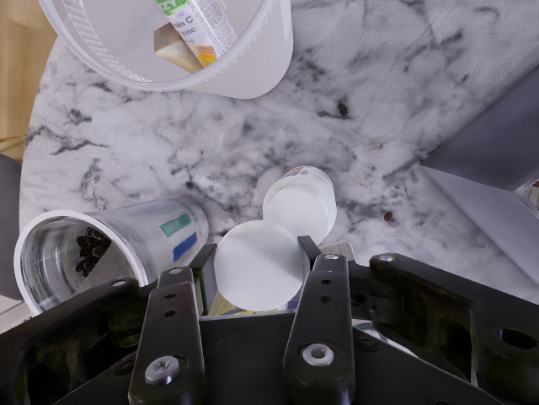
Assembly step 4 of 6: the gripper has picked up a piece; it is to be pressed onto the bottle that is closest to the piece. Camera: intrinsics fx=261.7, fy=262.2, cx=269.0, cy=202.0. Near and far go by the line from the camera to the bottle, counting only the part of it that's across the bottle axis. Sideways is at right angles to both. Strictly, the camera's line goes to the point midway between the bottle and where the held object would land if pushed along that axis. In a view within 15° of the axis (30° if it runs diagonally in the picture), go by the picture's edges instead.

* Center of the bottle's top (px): [294, 222]
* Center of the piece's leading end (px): [258, 261]
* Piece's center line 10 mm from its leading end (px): [258, 270]
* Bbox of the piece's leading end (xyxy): [215, 220, 302, 299]
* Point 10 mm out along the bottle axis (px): [292, 227]
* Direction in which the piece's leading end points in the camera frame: [-0.02, -0.25, 0.97]
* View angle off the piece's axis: 27 deg
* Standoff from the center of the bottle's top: 29.4 mm
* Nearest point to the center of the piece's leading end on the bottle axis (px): [288, 240]
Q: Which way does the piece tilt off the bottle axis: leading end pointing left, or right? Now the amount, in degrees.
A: Left, 12 deg
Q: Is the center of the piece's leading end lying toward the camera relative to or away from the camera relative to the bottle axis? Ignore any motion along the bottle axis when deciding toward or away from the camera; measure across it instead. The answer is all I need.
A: Away
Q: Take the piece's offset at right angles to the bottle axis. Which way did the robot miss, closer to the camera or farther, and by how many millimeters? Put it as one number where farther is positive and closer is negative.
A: +18.5 mm
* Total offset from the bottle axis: 20.7 mm
